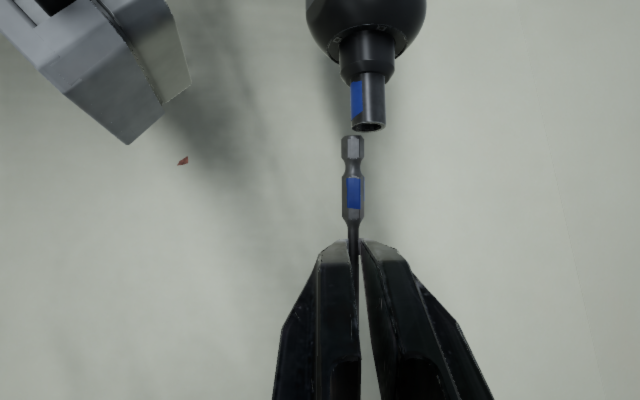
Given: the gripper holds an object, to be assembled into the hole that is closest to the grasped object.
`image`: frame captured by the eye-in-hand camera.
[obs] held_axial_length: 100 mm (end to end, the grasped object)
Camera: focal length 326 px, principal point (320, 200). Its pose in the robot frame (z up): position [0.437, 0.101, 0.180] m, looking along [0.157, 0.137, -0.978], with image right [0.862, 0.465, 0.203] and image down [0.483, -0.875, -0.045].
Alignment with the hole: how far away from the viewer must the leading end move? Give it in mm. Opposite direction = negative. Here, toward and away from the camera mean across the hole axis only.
-3.3
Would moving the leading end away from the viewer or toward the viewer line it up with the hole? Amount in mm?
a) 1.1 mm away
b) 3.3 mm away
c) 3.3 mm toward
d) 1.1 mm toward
c
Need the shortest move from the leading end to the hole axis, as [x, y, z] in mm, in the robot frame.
[3.0, 1.9, 4.7]
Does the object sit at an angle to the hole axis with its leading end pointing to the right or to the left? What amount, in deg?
right, 1.4 deg
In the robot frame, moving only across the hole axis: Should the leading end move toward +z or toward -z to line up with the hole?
+z
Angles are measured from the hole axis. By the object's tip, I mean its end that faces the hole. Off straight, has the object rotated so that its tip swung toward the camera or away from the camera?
Toward the camera
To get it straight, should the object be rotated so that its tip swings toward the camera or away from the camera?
Away from the camera
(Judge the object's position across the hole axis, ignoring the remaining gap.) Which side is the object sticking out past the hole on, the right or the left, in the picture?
left
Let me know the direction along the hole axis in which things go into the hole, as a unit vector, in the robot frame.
[-0.48, 0.88, -0.04]
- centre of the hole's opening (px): (368, 127)
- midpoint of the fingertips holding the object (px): (352, 244)
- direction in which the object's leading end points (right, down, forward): [-0.02, -0.99, -0.14]
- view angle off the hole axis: 72.9 deg
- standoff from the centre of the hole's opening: 1.2 mm
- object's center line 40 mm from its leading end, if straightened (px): (355, 266)
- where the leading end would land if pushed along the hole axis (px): (352, 131)
